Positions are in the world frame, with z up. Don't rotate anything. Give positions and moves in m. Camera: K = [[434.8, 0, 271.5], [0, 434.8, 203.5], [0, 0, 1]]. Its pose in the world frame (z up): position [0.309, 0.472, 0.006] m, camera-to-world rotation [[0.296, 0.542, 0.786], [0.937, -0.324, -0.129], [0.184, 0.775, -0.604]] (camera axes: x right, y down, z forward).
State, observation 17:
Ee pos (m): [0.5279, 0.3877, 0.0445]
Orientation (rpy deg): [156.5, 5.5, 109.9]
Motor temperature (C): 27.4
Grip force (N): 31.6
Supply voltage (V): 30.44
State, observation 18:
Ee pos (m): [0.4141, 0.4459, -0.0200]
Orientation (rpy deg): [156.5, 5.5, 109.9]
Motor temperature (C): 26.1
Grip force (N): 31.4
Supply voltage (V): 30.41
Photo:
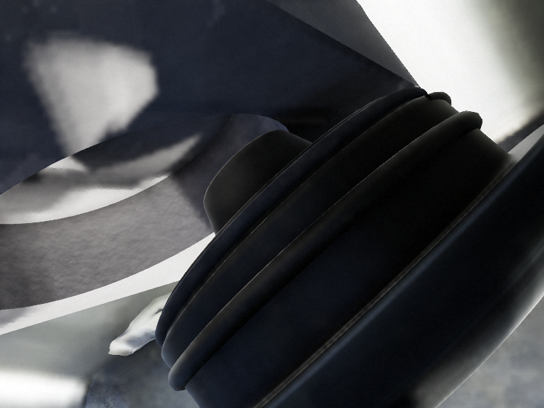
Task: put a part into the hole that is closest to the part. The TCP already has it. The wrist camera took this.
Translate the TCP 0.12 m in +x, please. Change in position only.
[0.1200, 0.0000, 0.0000]
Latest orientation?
[156.5, 5.5, 109.9]
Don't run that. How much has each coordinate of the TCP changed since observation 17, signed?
[-0.1138, 0.0582, -0.0645]
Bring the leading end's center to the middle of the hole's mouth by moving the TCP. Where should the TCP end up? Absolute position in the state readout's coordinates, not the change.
[0.4167, 0.4194, -0.0180]
